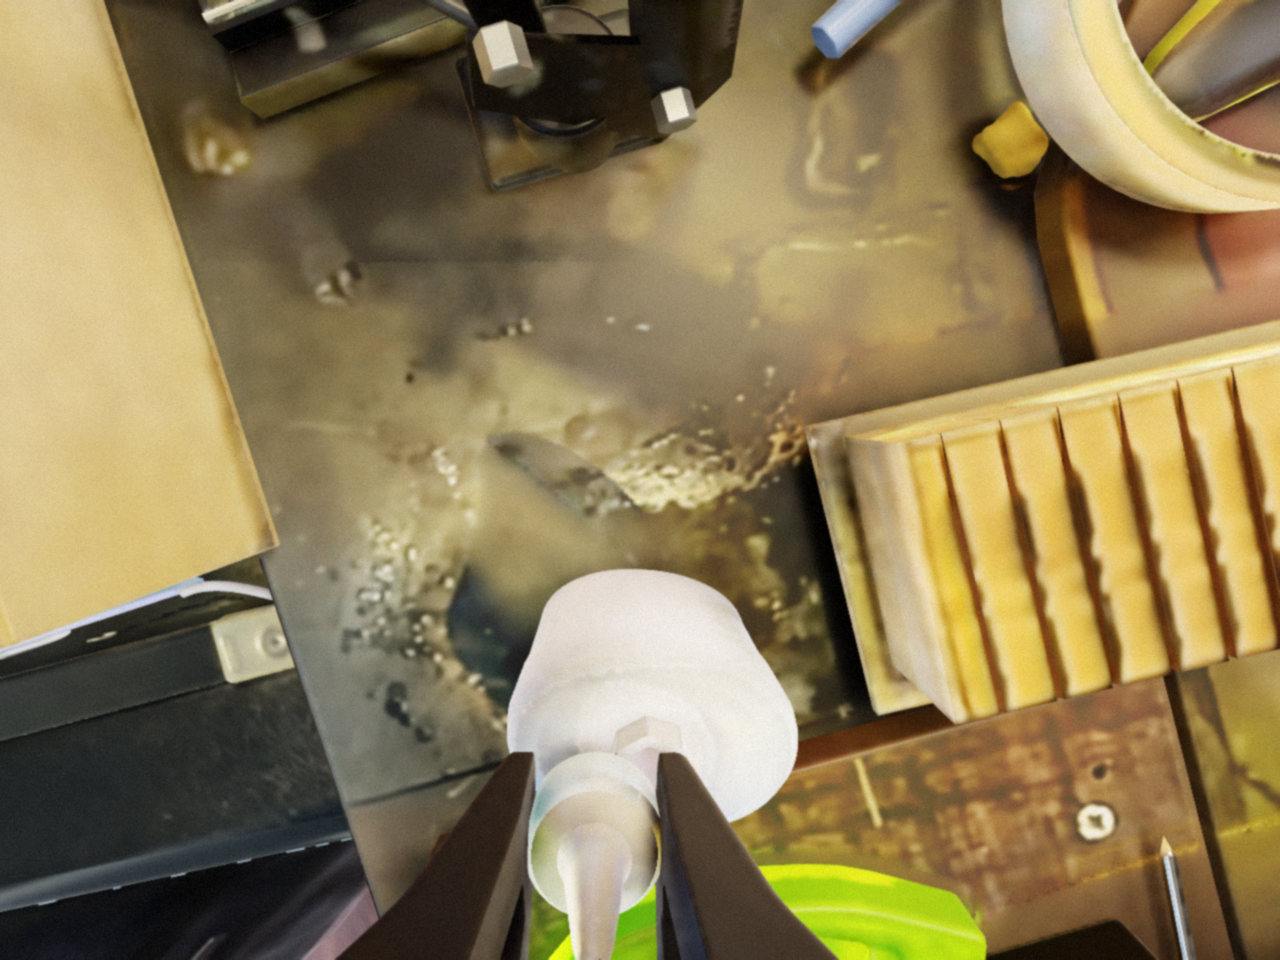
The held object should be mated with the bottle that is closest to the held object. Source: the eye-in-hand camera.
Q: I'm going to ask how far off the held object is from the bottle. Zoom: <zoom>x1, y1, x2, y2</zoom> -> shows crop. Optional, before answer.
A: <zoom>400, 580, 780, 960</zoom>
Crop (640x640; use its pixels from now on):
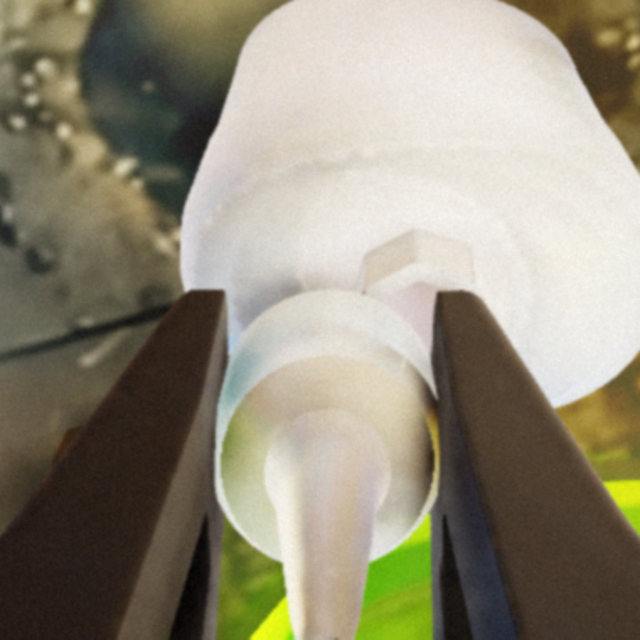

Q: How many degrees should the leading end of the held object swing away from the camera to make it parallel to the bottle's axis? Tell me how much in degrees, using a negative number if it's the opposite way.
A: -5

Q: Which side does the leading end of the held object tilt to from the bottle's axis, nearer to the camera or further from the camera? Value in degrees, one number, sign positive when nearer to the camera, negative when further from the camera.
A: -5

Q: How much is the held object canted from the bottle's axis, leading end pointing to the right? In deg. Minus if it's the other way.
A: -2

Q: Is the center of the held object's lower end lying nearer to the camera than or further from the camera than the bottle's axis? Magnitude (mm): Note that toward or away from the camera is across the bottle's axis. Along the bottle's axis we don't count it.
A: 2.3 mm further

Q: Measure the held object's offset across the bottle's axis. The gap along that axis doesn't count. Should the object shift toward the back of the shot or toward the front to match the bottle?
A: Toward the front

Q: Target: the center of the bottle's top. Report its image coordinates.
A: [424, 338]

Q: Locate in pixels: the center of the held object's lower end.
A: [328, 398]

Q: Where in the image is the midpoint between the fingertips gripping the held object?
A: [330, 354]

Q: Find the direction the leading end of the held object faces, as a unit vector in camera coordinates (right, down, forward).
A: [-0.04, 0.02, 1.00]

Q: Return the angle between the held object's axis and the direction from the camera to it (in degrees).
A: 20

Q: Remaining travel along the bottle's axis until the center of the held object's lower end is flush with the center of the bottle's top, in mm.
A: 5.7 mm

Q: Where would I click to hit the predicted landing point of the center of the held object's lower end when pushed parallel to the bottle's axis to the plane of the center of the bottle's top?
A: [332, 365]

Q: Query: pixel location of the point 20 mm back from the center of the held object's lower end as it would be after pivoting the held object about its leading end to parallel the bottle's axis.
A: [315, 550]
